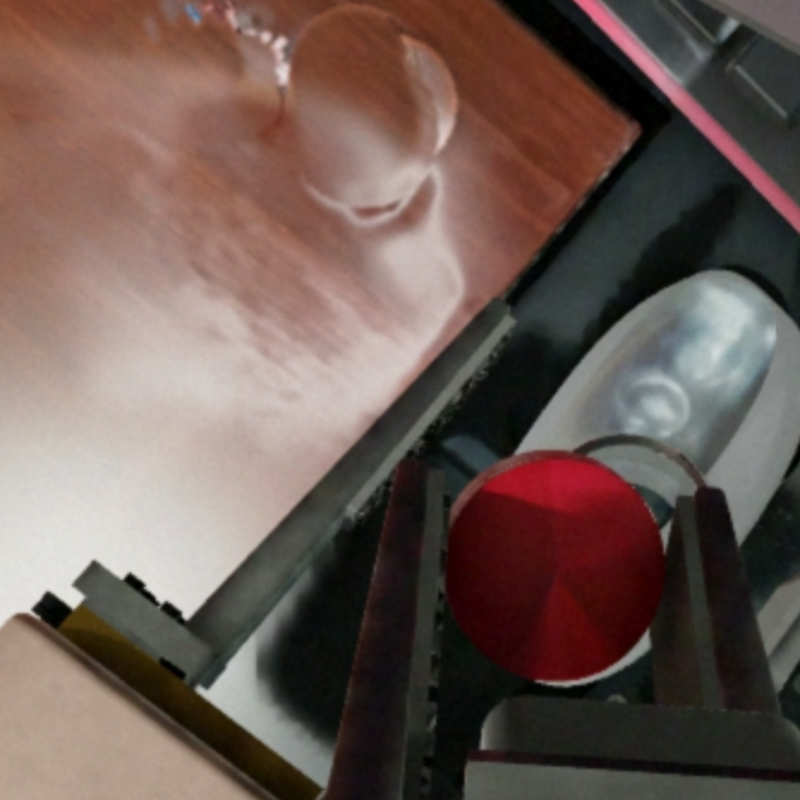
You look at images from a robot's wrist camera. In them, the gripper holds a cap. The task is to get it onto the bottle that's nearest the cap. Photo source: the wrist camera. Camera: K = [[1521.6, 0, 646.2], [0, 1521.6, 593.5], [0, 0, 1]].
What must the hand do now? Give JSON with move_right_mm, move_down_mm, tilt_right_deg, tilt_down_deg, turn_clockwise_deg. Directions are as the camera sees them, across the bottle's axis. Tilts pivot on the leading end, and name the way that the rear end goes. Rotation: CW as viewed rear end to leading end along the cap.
{"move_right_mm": 10.1, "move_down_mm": -0.5, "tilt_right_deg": -8, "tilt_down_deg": 4, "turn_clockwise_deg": 0}

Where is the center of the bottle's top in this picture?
(620, 546)

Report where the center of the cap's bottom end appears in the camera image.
(548, 556)

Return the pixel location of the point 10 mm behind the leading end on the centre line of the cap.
(553, 564)

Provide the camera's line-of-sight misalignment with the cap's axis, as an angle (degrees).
8

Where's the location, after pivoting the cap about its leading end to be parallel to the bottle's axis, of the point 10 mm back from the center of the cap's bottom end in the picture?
(542, 570)

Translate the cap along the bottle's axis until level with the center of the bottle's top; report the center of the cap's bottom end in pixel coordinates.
(551, 549)

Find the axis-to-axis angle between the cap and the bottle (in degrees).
9
